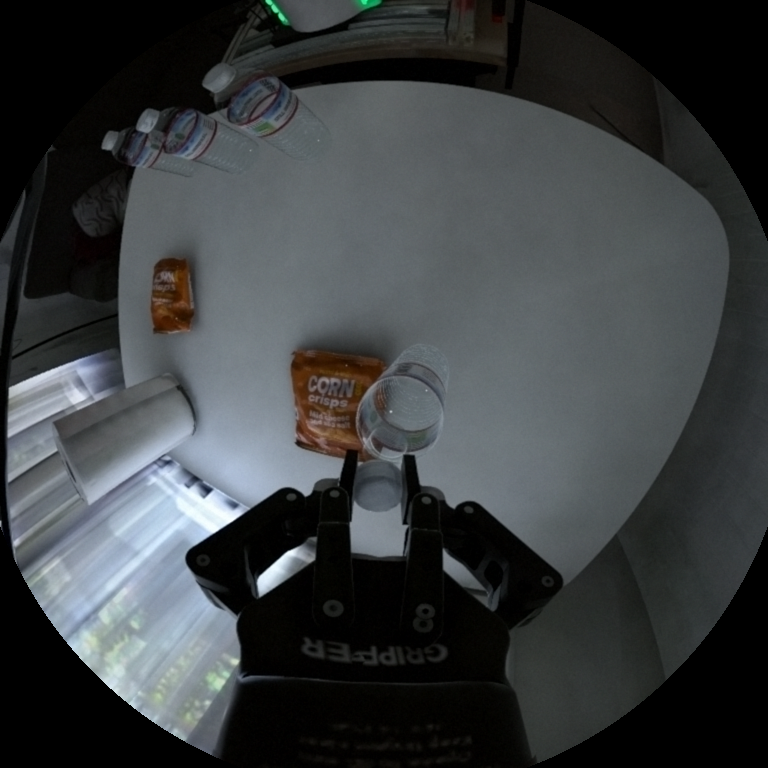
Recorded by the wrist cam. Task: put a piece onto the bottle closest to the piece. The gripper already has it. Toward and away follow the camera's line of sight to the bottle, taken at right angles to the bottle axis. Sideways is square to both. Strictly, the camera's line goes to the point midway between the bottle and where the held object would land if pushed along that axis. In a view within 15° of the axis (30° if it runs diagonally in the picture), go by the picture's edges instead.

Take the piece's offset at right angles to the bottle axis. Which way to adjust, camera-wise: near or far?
Near.
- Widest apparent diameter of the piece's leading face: 49 px
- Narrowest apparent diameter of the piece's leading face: 38 px
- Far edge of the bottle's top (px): (380, 460)
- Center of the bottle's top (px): (387, 443)
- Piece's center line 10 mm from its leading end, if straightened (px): (372, 489)
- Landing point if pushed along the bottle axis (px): (387, 457)
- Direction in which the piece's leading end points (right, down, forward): [-0.02, -0.33, 0.94]
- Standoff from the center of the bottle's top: 23.4 mm
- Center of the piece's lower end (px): (377, 479)
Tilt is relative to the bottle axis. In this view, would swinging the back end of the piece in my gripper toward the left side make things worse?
No
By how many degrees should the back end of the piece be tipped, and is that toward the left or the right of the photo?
14.8°, toward the left.
